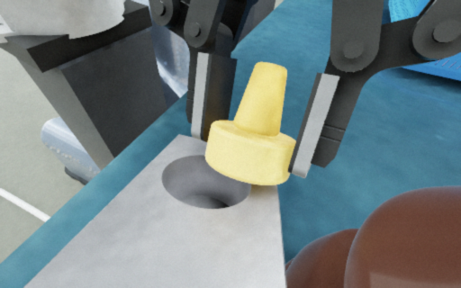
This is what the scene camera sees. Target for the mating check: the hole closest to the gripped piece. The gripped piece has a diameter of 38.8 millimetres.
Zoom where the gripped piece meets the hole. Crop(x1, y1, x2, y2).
crop(90, 0, 370, 280)
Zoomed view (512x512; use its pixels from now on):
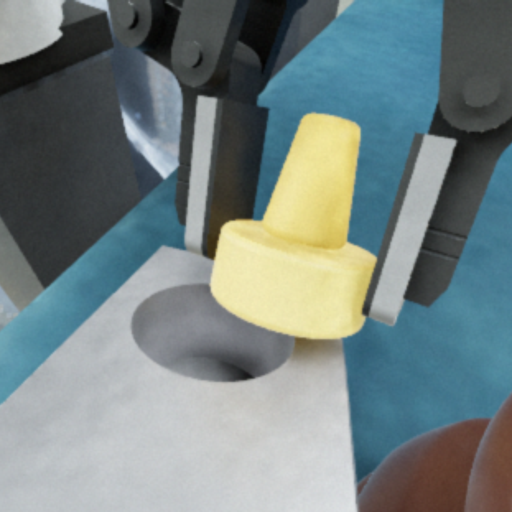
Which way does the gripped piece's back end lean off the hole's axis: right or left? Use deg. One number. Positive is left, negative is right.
-2
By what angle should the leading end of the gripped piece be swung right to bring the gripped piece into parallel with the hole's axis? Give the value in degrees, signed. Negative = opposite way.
2
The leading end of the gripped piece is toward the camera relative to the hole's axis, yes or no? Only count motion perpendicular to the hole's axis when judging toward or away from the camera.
No
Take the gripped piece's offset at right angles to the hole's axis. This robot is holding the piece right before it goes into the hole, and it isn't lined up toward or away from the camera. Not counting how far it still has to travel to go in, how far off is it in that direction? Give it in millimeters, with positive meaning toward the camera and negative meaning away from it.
-5.8 mm
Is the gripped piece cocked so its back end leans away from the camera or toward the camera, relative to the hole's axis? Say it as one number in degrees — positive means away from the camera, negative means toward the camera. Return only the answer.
10
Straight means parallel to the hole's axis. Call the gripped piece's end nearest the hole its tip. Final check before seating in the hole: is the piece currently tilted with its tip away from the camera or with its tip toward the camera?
It is tilted with its tip 10° toward the camera.
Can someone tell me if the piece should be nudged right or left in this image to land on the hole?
It should be nudged left.
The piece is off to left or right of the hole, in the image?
Right
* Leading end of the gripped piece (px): [285, 304]
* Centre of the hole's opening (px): [215, 324]
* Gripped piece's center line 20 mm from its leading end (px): [304, 227]
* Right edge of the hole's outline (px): [295, 340]
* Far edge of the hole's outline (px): [228, 286]
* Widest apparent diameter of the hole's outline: 165 px
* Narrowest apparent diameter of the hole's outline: 96 px
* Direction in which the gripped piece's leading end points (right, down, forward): [-0.22, 0.94, 0.25]
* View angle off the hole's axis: 55 degrees
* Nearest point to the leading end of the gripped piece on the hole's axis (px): [218, 303]
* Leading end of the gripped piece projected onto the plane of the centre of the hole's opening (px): [280, 324]
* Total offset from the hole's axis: 17.0 mm
